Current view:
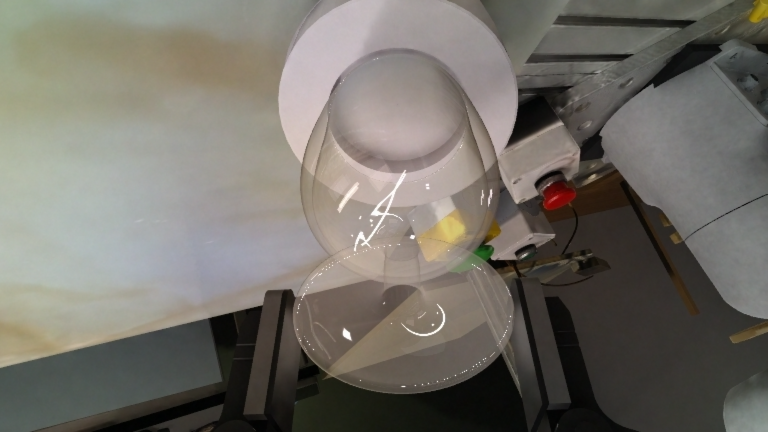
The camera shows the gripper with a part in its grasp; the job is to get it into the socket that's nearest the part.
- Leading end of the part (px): (397, 124)
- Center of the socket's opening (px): (397, 116)
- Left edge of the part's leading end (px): (327, 125)
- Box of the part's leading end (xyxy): [327, 53, 469, 183]
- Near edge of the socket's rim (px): (397, 47)
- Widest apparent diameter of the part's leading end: 142 px
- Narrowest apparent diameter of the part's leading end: 130 px
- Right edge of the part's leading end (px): (468, 123)
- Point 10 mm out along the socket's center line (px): (397, 125)
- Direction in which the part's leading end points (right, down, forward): [0.01, -0.58, 0.81]
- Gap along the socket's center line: 31.5 mm
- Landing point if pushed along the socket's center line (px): (397, 95)
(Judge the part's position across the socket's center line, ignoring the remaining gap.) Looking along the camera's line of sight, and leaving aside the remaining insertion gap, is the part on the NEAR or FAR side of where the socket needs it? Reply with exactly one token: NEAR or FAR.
NEAR
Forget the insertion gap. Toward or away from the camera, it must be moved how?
Away from the camera
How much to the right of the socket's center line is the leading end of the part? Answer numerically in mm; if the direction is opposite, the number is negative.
0.2
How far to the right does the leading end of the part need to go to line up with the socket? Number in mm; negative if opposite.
-0.2
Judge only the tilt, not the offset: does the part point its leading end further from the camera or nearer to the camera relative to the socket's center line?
Further
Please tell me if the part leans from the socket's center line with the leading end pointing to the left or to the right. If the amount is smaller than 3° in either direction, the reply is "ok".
ok
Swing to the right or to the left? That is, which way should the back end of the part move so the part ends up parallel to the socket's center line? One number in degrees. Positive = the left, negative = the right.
0
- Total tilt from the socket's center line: 5°
